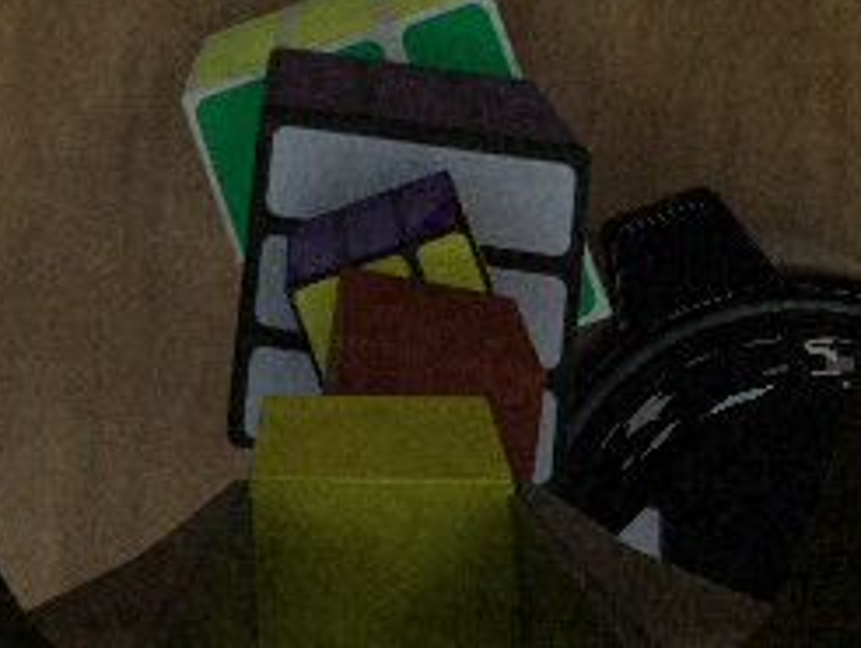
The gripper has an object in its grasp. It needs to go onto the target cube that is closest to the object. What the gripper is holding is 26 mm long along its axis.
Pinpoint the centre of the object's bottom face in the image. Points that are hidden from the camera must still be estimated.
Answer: (379, 519)
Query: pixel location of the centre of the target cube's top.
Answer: (431, 459)
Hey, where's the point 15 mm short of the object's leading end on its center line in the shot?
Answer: (383, 580)
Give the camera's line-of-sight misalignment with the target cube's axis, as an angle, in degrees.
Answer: 25
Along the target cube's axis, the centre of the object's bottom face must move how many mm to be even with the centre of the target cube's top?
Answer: 17.9 mm
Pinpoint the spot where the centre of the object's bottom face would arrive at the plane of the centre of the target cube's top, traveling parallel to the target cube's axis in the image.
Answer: (372, 442)
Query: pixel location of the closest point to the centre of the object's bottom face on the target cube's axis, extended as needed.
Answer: (445, 538)
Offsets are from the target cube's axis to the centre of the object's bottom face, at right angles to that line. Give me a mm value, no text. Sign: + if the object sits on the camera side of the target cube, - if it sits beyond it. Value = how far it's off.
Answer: 2.6
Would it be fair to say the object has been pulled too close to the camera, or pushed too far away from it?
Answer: pulled
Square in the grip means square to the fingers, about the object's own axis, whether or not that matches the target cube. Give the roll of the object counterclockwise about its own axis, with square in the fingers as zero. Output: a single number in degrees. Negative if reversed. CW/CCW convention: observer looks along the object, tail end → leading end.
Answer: -1
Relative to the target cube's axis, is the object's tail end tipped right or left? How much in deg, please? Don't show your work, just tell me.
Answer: 0 degrees
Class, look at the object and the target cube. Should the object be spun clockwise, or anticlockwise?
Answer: clockwise
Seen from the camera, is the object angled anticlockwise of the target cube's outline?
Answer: Yes
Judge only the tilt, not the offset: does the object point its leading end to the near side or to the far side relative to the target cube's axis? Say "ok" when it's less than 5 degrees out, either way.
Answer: Far side
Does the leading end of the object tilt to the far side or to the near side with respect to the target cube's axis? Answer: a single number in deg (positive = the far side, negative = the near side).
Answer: 7
